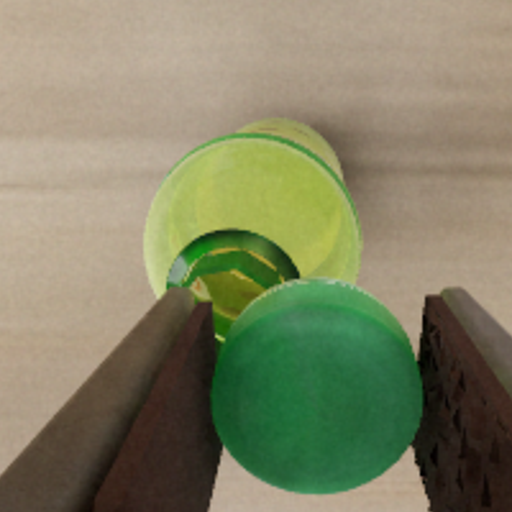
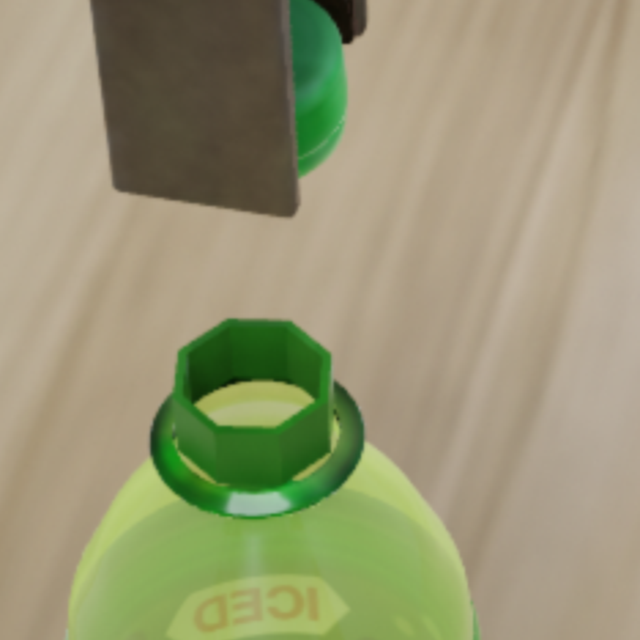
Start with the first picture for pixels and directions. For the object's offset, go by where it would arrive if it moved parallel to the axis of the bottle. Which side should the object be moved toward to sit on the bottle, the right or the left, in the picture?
left
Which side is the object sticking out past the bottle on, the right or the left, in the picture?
right
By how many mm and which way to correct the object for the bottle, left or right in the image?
17.3 mm left
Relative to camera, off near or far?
Near
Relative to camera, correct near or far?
Far
